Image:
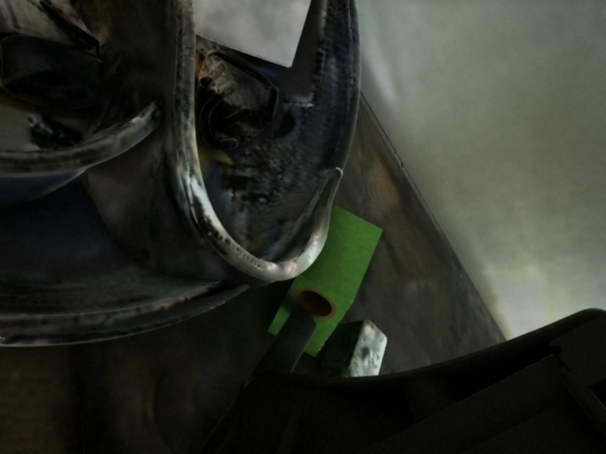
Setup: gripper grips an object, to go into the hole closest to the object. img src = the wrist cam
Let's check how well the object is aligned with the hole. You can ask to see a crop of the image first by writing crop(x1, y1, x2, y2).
crop(250, 270, 360, 380)
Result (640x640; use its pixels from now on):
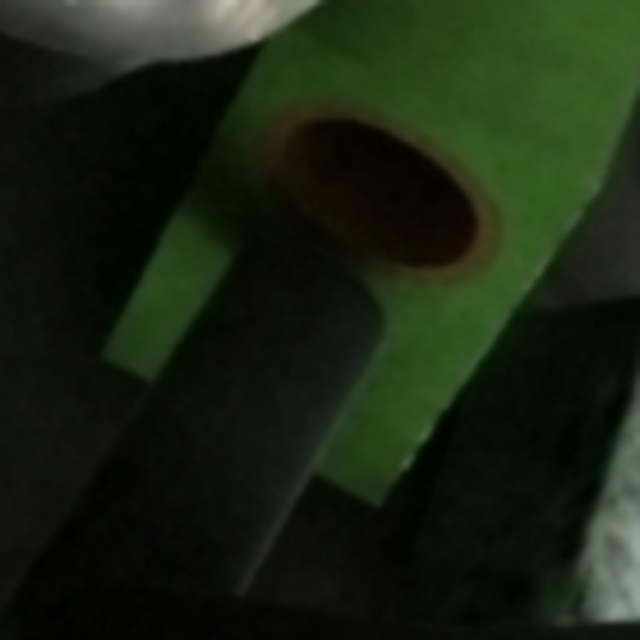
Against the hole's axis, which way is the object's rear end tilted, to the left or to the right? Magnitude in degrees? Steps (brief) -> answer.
Leading end at (320, 282)
20 mm back along its center line: (177, 516)
If it were straight, that would be at (205, 516)
The difference has a component of 25.5 px to the left
At about 16.23 px/mm, that's 25.5 / 16.23 = 1.6 mm
Its rear end leans asin(1.6 / 20) = 5° that way, so its leading end points to the right
Final answer: 5° left
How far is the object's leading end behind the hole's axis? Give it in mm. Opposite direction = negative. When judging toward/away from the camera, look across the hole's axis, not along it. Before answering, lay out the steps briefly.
Leading end at (320, 282), hole at (377, 194)
Gap along the axis ≈ 1.3 mm
Pushed straight in, it lands at (327, 269)
Its miss has a component of 88.8 px away from the viewer
Scale that way ≈ 9.6 px/mm
Offset = 88.8 / 9.6 = 9.2 mm
Final answer: 9.2
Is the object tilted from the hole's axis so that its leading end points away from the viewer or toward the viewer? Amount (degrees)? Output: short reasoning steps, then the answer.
If it were straight, the object would be seen about 53° from end-on
It's seen about 57° from end-on
Its rear end leans 57 - 53 = 4° away from the viewer, so its leading end points toward the viewer
Final answer: 4° toward
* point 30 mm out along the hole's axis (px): (199, 560)
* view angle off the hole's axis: 51°
